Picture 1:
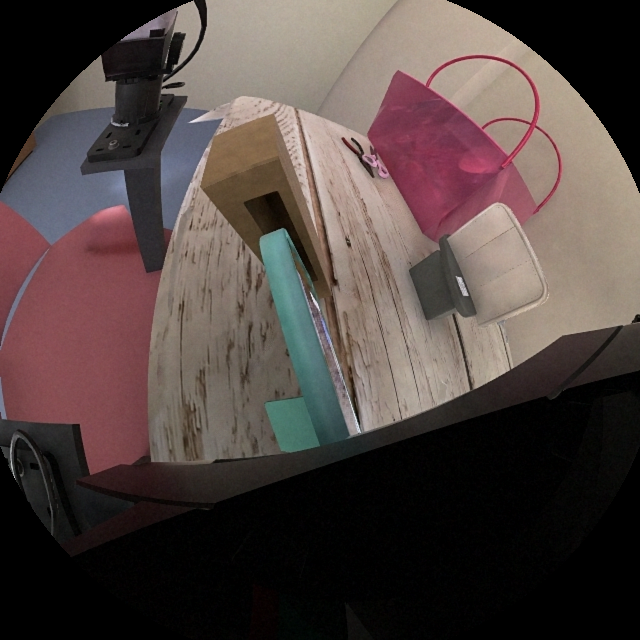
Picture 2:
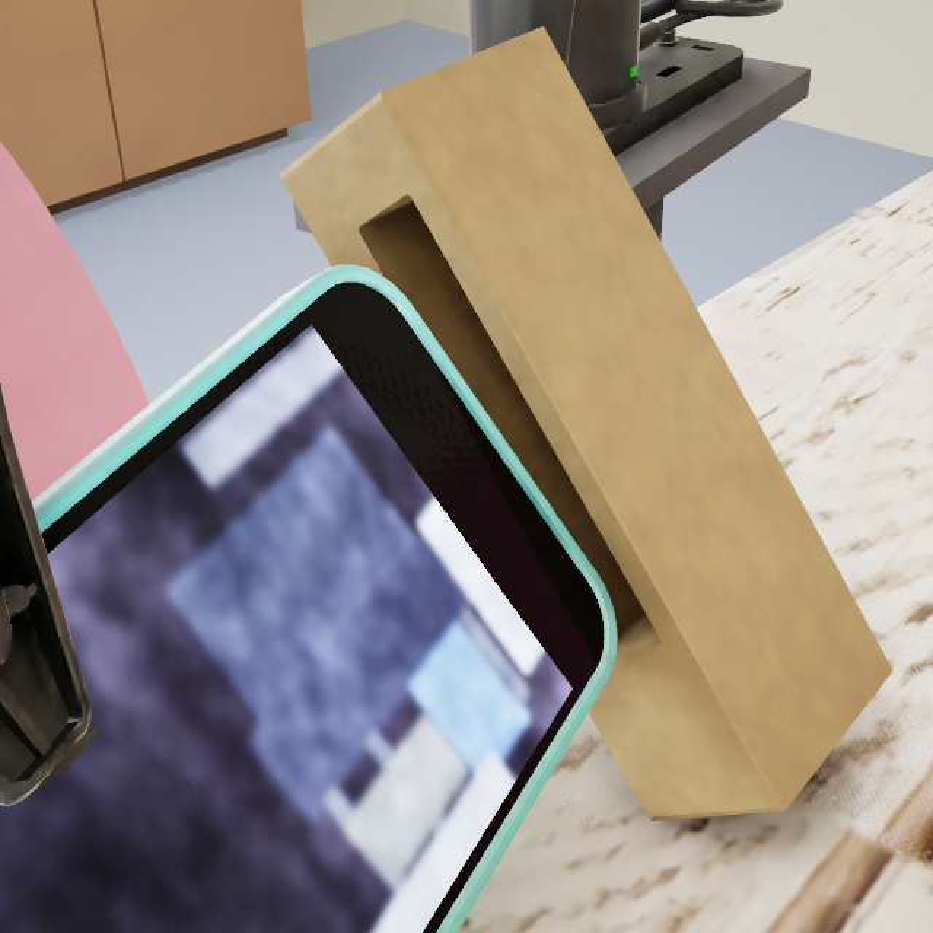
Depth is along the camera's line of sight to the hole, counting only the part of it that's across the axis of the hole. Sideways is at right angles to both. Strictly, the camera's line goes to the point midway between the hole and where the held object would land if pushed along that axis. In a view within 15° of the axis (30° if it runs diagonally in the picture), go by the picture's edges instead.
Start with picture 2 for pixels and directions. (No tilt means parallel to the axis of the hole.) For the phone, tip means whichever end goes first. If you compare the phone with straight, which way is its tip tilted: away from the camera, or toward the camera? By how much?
Away from the camera, 5 degrees
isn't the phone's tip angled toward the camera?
no
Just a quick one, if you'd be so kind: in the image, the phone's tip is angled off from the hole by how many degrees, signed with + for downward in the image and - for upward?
-10°
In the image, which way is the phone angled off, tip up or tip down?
Tip up
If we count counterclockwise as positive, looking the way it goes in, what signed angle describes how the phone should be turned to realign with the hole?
2°
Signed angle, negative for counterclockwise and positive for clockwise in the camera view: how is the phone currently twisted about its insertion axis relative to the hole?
2°
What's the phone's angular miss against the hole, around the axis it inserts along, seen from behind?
2 degrees clockwise
